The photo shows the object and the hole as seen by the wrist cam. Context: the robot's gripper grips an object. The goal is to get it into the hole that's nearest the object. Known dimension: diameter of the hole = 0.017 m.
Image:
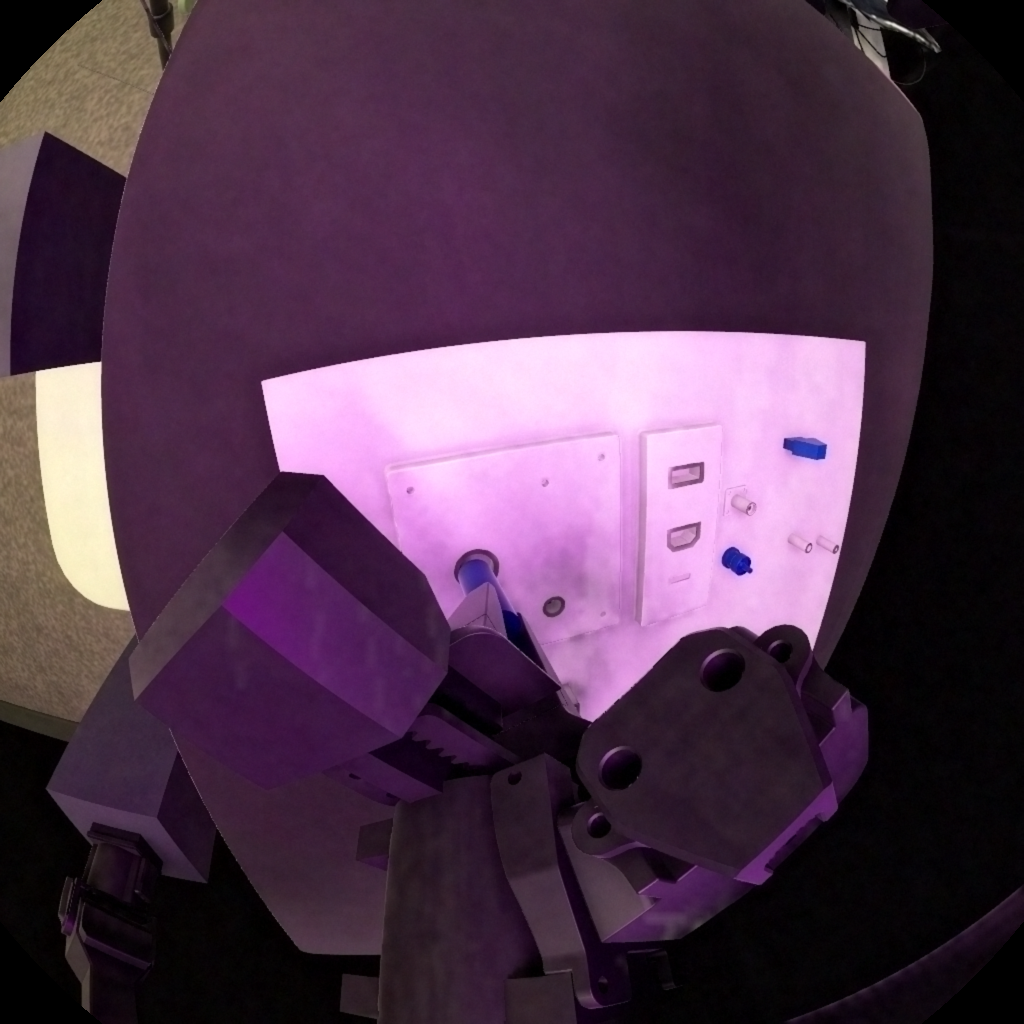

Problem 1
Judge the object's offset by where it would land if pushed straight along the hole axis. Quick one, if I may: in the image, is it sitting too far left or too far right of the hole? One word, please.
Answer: left
